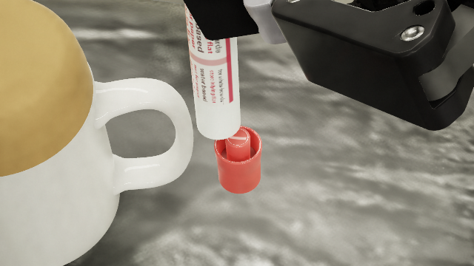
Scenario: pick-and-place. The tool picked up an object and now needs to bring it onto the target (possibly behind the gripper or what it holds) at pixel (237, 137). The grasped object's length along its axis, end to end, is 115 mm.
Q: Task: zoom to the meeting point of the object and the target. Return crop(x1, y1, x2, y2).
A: crop(160, 40, 280, 160)
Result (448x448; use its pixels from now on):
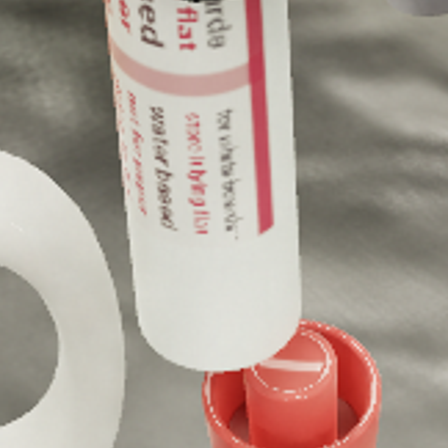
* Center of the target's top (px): (290,361)
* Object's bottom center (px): (219,314)
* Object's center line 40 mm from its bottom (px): (198,34)
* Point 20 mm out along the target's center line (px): (284,242)
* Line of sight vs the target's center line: 36.3°
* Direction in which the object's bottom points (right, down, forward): [0.04, 0.67, 0.74]
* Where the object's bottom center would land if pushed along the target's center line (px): (220,321)
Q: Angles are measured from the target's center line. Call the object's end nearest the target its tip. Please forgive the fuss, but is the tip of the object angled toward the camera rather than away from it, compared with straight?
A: Yes
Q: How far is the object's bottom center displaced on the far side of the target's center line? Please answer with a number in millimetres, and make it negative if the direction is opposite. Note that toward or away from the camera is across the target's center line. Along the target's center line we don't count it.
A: 5.7
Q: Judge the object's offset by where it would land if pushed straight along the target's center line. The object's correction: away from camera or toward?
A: Toward the camera.
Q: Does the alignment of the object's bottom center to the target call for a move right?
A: Yes
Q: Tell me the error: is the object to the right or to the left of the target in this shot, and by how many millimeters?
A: To the left, 6.9 millimeters
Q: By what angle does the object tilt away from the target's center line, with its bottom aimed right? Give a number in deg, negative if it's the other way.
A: 0.1
